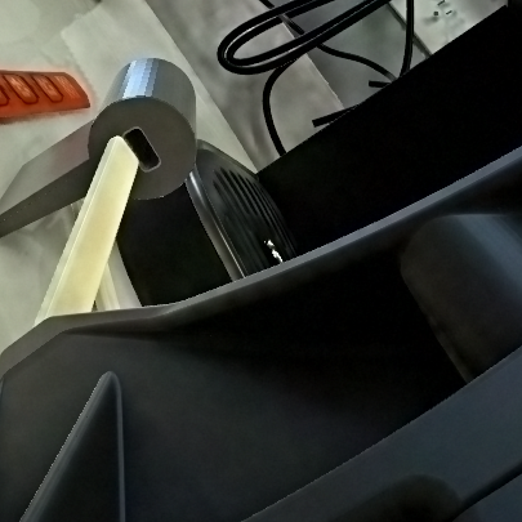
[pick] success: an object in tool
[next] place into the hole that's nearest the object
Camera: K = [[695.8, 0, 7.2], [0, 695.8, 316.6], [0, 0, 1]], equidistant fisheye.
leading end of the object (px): (125, 148)
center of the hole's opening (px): (141, 149)
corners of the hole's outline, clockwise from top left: (121, 136), (138, 126), (161, 163), (144, 172)
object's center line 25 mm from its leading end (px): (102, 211)
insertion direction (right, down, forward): [0.24, -0.53, 0.81]
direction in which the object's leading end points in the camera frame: [0.32, -0.71, 0.63]
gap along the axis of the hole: 8.0 mm
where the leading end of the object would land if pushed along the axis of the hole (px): (128, 138)
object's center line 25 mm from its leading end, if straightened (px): (114, 186)
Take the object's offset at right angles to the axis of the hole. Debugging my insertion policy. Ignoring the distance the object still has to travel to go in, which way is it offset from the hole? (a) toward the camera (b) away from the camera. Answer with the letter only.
a
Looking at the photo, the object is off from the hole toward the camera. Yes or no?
Yes
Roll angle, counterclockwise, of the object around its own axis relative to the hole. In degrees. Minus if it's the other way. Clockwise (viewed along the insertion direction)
0.7
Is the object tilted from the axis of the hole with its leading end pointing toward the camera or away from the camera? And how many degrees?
15.2° toward
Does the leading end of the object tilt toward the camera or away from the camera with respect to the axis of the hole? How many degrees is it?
15.2° toward
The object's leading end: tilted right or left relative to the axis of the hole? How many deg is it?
2.6° right
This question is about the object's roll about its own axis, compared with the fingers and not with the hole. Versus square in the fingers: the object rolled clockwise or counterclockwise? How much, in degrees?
6.1° clockwise
